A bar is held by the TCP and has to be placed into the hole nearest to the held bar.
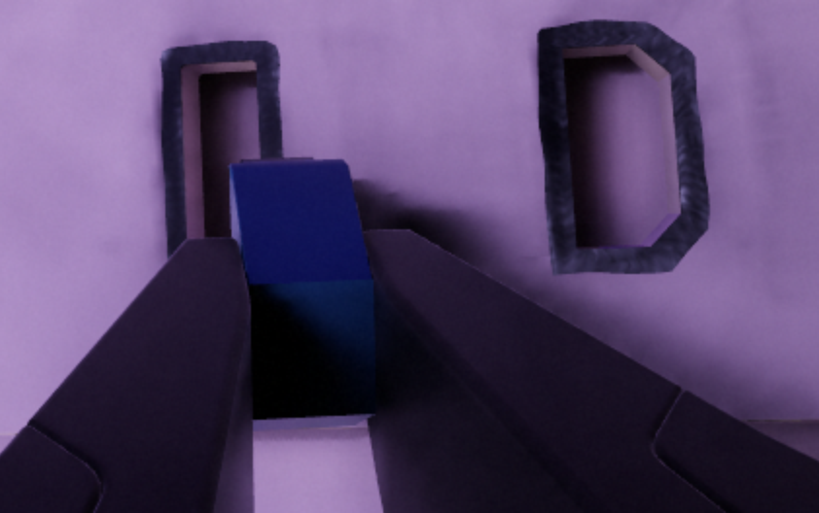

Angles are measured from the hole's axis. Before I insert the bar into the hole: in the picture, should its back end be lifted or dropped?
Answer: Lifted
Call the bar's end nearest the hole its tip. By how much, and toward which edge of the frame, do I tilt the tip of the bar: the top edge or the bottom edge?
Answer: 12° toward the bottom edge
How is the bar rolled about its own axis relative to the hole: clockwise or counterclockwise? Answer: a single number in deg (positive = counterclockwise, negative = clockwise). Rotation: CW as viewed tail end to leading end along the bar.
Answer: -1
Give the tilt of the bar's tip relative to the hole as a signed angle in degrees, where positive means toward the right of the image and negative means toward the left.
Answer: -13°
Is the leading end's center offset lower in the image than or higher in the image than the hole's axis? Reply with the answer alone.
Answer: Lower
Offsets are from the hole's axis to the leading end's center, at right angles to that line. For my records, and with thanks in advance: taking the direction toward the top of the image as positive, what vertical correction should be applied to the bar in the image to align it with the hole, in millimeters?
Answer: +9.0 mm
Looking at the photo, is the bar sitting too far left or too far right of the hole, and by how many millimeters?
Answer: Too far right, 6.6 mm
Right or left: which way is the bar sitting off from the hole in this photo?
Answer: right
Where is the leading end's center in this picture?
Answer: (279, 261)
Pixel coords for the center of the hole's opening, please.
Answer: (221, 162)
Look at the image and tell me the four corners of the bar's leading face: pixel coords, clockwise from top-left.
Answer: (240, 159), (313, 156), (318, 361), (246, 365)
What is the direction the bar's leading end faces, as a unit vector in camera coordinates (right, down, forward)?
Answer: [-0.05, -0.10, 0.99]
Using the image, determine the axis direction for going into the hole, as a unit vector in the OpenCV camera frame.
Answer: [0.17, 0.11, 0.98]
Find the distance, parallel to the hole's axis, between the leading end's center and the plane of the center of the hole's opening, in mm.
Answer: Unclear when looking along the axis: about 4 to 18 mm. A look from the side would help.
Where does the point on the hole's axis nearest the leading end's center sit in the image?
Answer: (206, 159)
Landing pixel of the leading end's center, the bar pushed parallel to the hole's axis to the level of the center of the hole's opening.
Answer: (291, 258)
